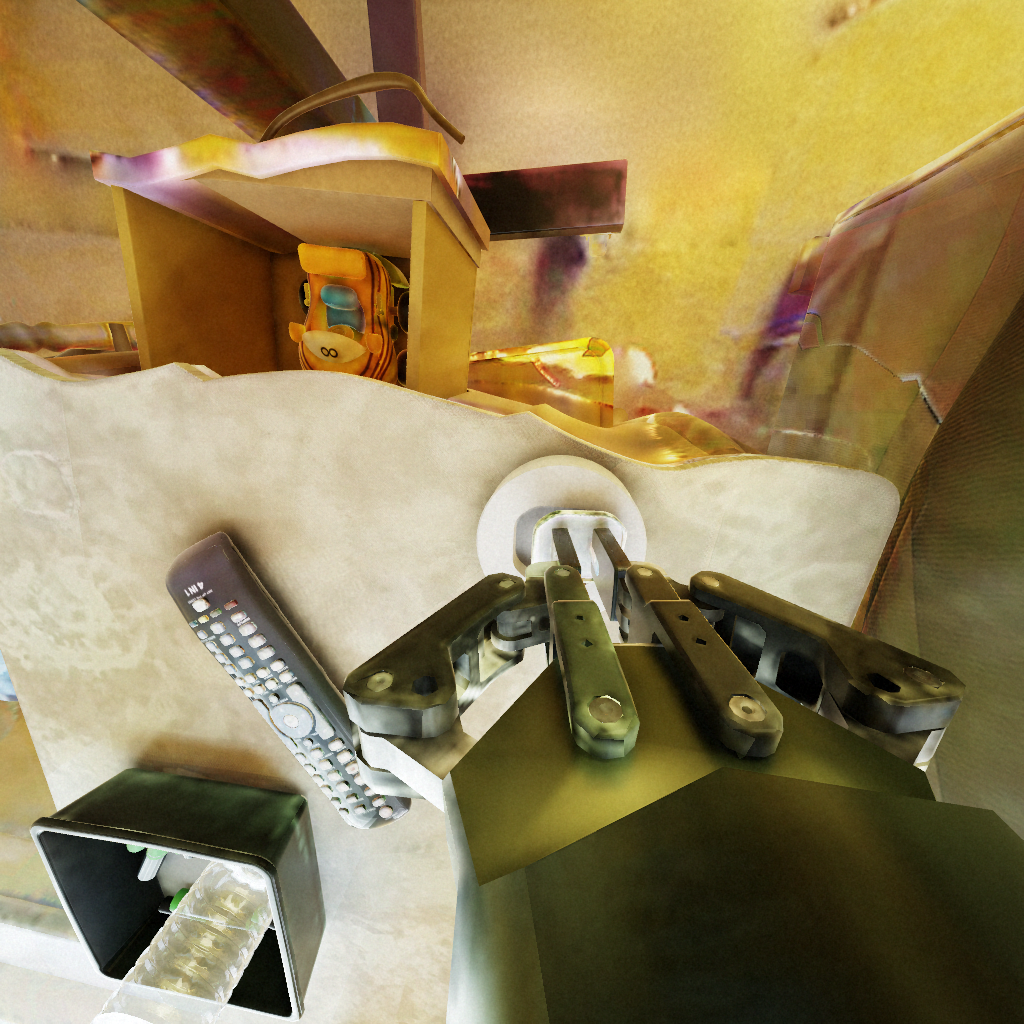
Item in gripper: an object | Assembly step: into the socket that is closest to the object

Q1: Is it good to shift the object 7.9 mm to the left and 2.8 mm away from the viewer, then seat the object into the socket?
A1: Not yet. Swing the object's rear end 7° to the left and 11° toward the viewer, pivoting on its leading end. Then make that move, and push it straight in.
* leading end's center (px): (576,545)
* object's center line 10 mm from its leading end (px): (580,558)
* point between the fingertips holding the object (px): (578,549)
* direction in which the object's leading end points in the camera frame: [-0.01, -0.47, 0.88]
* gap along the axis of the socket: 5.0 mm
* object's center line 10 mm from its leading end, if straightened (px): (577,554)
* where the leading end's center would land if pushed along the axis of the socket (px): (576,541)
